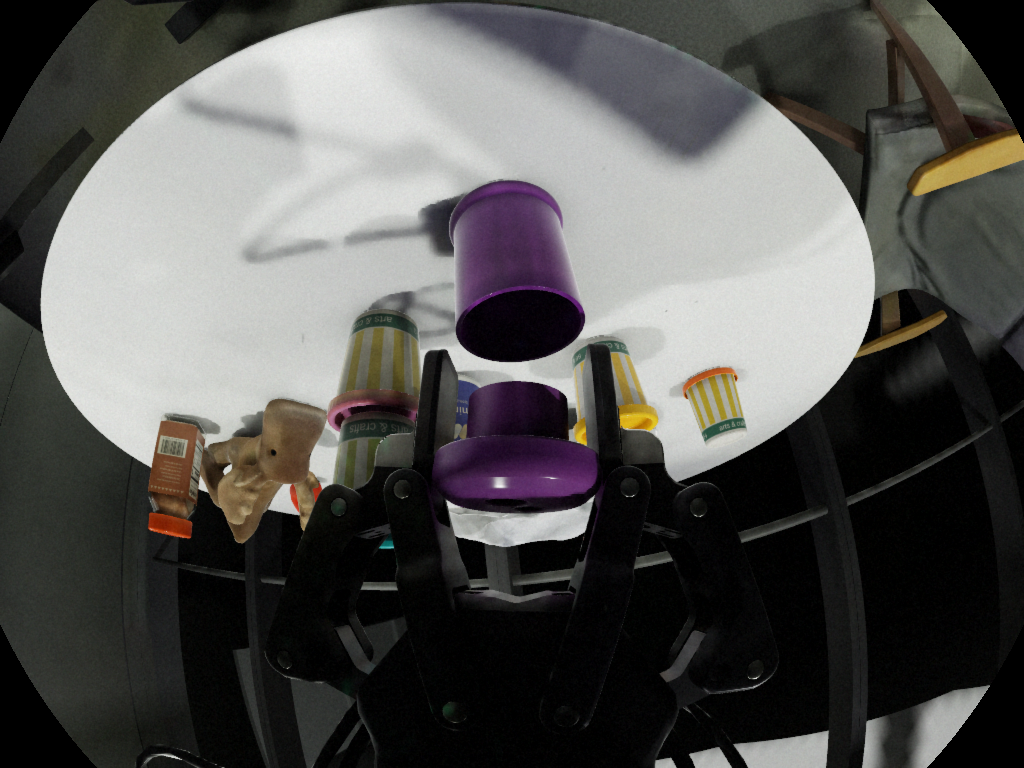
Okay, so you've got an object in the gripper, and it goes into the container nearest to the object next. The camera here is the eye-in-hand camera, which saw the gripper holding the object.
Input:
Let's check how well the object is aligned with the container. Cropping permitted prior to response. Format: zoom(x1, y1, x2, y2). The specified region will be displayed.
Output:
zoom(310, 230, 660, 580)
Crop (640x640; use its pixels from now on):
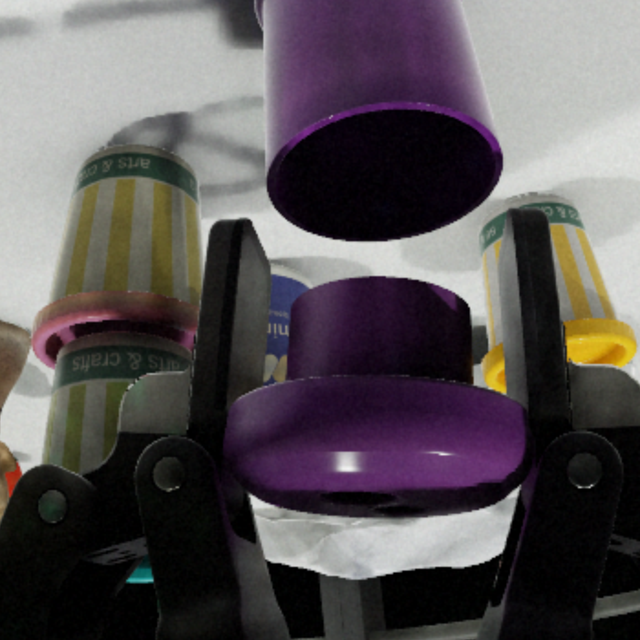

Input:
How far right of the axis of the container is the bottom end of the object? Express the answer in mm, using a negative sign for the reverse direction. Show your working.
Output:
Leading end at [380, 317], container at [386, 182]
Gap along the axis ≈ 26.1 mm
Pushed straight in, it lands at [364, 184]
Its miss has a component of 21.5 px left
Scale that way ≈ 5.6 px/mm
Offset = 21.5 / 5.6 = 3.8 mm
Answer: -3.8

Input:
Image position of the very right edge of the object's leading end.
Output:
[471, 315]

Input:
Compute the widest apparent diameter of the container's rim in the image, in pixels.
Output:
219 px

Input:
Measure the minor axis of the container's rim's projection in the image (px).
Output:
125 px

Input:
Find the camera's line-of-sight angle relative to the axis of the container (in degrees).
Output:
55°

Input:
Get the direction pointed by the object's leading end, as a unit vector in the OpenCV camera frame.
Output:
[0.02, -0.89, 0.45]

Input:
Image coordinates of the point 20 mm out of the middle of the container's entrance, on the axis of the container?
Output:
[399, 281]

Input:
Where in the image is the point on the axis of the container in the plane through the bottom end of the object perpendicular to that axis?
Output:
[404, 314]
